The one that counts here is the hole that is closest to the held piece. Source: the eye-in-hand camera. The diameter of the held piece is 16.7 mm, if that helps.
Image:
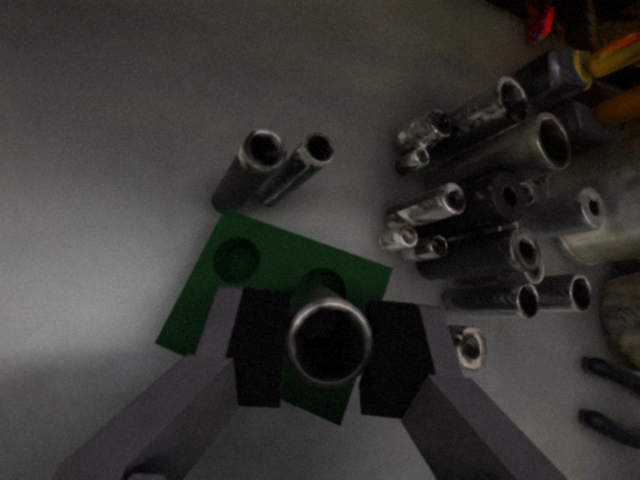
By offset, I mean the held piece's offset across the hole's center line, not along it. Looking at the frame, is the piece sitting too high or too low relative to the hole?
Too low
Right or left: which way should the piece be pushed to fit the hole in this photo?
It should be pushed to the right.
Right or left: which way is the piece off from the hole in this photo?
It's off to the left.
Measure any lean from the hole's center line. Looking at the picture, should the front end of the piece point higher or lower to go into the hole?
lower
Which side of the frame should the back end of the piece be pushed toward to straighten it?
Left
